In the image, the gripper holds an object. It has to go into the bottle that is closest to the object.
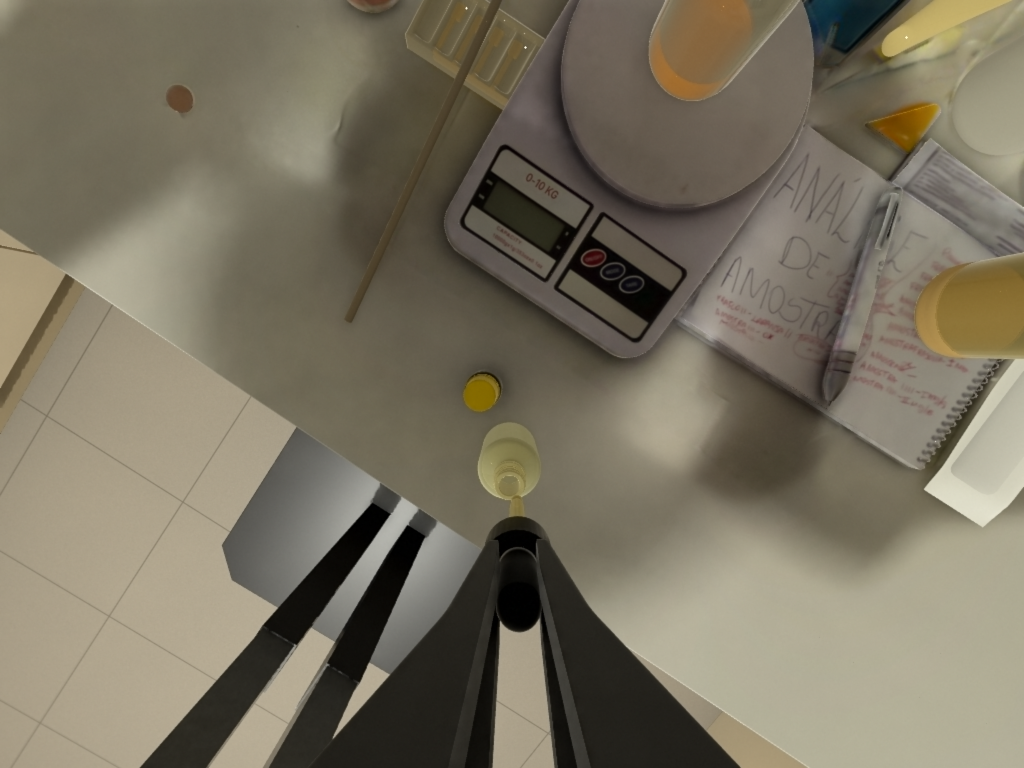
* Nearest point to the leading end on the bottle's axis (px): [509, 491]
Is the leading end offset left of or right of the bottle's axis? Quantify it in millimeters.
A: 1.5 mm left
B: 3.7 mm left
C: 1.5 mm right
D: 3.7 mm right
D
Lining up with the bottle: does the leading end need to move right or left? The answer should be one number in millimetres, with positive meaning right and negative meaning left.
-3.7
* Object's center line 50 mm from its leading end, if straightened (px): [519, 555]
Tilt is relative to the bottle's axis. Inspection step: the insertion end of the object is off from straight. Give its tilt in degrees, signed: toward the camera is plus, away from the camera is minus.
-9°
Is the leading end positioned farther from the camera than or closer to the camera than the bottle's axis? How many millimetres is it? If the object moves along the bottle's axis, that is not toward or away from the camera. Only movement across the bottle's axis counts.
Farther, 4.3 mm
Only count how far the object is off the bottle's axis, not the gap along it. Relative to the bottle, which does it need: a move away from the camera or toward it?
toward
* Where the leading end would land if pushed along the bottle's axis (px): [516, 493]
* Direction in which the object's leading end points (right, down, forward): [0.01, 0.05, 1.00]
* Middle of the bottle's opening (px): [509, 485]
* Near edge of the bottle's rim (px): [509, 475]
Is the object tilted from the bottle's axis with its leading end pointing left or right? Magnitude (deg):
Right, 1°
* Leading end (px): [516, 499]
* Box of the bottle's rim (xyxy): [499, 476, 519, 495]
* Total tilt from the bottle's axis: 9°
